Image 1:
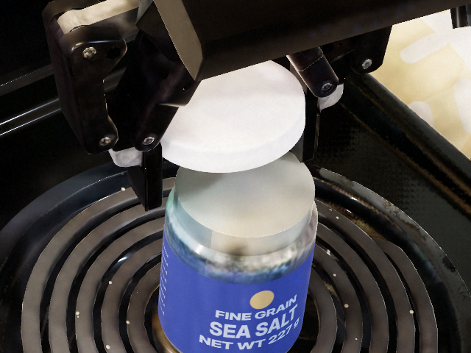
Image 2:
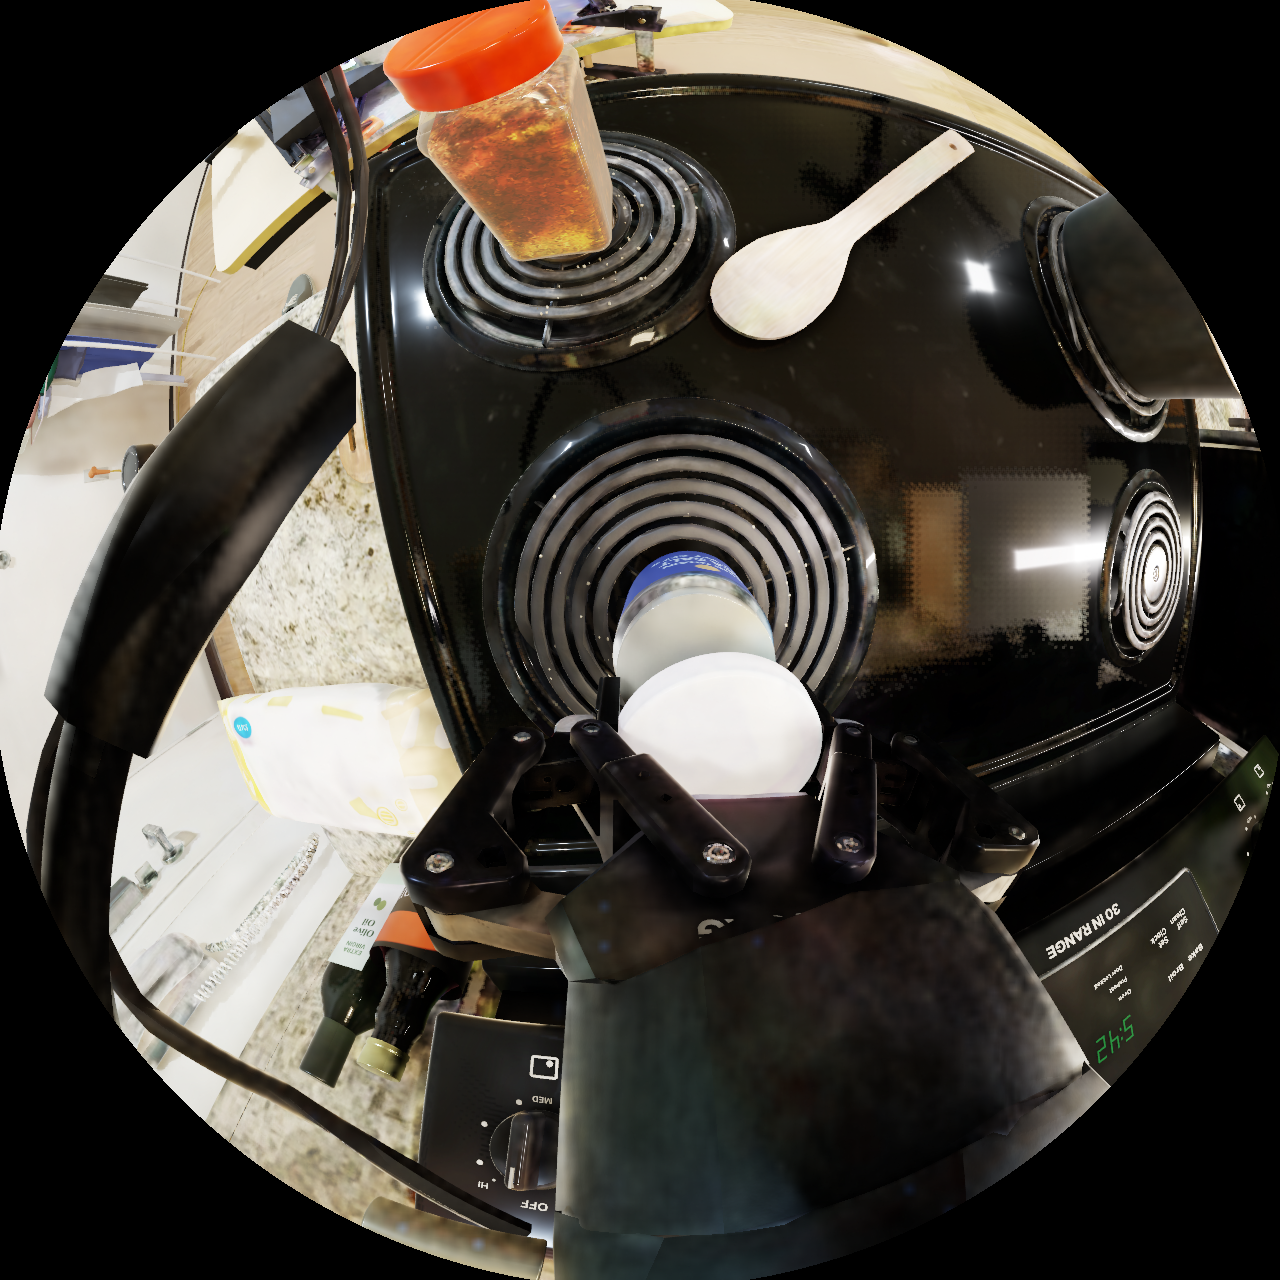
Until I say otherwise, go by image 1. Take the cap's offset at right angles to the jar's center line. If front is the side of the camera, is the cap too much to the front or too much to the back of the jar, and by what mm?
Too much to the back, 8.9 mm.

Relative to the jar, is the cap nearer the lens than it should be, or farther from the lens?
Farther

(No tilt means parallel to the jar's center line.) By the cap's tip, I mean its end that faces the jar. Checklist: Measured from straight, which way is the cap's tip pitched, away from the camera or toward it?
The tip is pitched 4° toward the camera.

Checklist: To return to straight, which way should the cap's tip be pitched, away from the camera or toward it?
The tip should be pitched 4° away from the camera.

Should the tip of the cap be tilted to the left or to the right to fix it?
The tip should be tilted to the left.

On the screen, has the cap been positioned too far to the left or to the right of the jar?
It has been positioned too far to the left.

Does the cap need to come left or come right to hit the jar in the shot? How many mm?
Right, 11.3 mm

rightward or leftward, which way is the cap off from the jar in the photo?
leftward
